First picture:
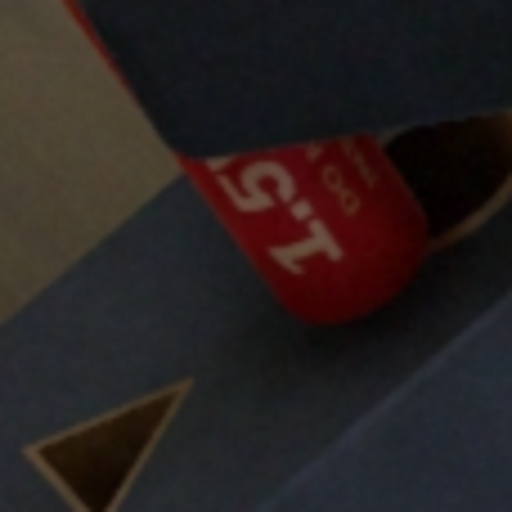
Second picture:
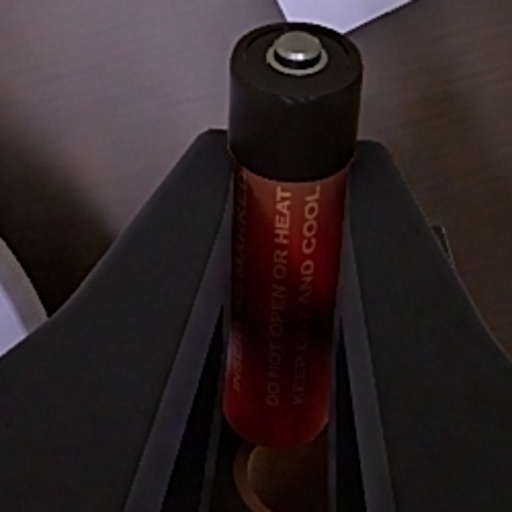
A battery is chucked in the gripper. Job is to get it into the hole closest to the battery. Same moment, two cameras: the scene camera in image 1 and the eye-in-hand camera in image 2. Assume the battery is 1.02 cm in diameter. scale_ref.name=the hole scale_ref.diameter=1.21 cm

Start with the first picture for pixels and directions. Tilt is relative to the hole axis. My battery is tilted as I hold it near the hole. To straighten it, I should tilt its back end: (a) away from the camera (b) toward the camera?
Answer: a

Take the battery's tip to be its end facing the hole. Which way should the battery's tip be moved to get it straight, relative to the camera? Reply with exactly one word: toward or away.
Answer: toward

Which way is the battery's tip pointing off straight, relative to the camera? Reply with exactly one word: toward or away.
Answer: away

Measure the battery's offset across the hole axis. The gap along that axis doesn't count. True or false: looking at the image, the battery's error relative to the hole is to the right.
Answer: False

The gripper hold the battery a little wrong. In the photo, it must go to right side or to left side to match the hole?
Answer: Right side

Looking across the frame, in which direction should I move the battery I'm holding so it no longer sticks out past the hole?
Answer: To the right.

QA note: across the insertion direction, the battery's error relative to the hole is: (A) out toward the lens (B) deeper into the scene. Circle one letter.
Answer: A

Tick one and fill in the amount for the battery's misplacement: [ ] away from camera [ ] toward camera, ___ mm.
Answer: Toward camera, 4 mm
